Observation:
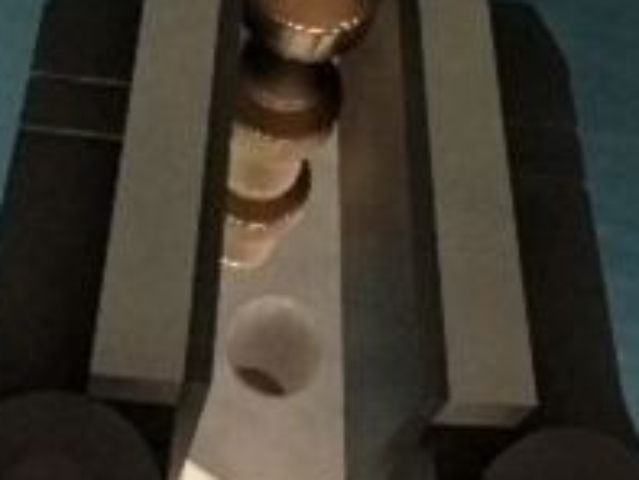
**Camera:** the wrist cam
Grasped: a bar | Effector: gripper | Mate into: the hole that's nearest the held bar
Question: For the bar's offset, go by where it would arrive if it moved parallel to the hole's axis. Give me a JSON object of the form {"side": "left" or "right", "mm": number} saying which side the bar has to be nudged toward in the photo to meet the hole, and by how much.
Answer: {"side": "right", "mm": 8.3}
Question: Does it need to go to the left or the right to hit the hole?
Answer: right
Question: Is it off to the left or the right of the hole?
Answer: left
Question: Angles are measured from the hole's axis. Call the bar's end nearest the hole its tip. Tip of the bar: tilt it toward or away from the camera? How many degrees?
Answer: Toward, 3°
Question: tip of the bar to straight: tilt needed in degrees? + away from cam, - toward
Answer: -3°
